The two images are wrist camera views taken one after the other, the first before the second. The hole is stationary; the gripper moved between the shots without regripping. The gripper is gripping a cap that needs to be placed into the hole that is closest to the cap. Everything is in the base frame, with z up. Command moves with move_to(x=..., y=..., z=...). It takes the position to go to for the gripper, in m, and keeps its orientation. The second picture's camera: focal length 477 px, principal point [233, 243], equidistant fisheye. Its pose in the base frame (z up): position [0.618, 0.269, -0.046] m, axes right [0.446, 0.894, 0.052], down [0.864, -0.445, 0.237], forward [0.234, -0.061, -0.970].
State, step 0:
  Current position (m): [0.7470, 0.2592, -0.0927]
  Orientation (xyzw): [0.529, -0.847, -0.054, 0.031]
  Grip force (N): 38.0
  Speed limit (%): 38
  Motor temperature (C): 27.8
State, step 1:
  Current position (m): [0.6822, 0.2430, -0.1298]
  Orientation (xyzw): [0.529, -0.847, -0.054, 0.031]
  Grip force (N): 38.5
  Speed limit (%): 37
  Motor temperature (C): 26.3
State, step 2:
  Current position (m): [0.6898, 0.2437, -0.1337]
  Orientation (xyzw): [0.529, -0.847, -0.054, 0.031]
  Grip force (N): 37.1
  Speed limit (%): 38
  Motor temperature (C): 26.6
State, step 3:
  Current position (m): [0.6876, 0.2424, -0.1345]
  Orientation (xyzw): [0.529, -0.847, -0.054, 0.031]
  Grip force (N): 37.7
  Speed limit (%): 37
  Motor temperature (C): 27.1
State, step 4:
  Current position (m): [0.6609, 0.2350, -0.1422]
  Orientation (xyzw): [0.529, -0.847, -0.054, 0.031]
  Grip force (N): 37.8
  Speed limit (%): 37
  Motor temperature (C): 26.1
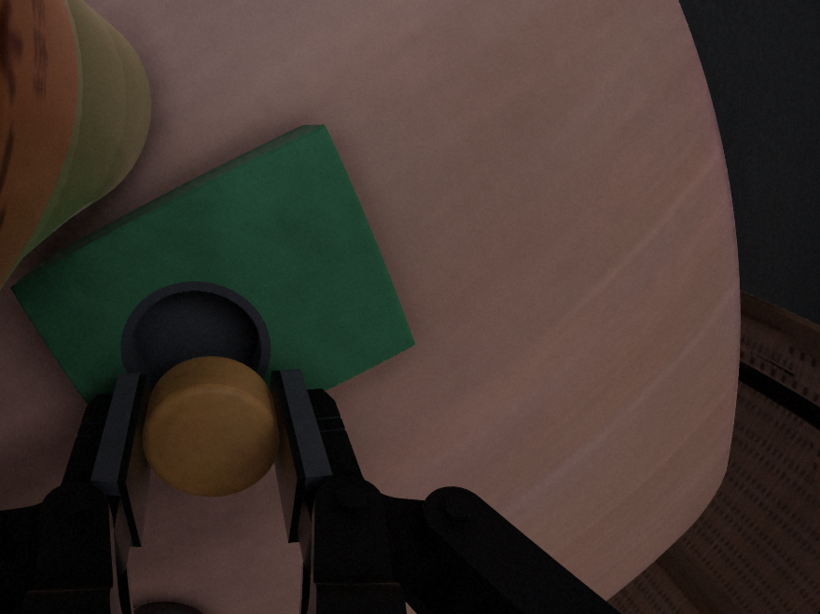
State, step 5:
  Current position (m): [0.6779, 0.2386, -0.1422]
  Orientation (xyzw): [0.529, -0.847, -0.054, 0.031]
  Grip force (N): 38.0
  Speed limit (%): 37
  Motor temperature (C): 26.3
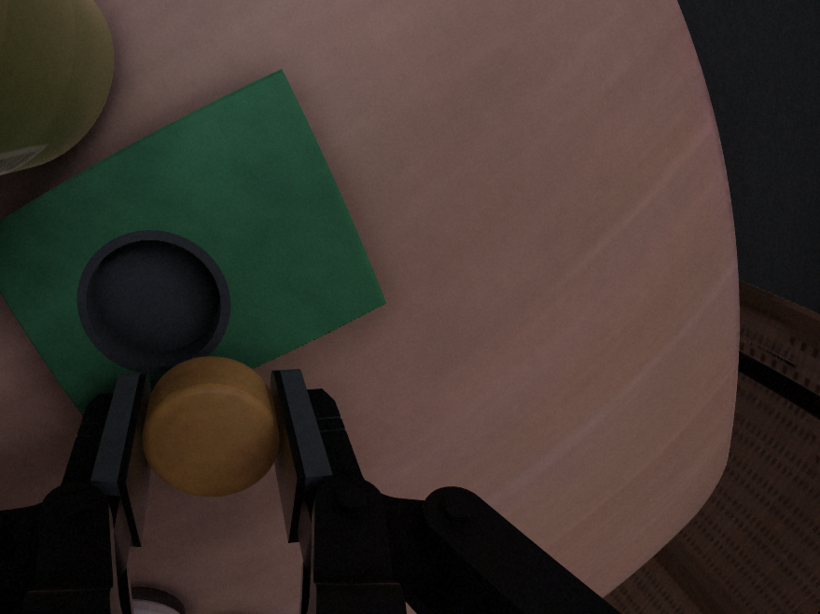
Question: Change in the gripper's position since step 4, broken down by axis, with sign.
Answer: [0.0170, 0.0036, 0.0000]

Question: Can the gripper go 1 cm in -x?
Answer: move_to(x=0.6679, y=0.2386, z=-0.1422)
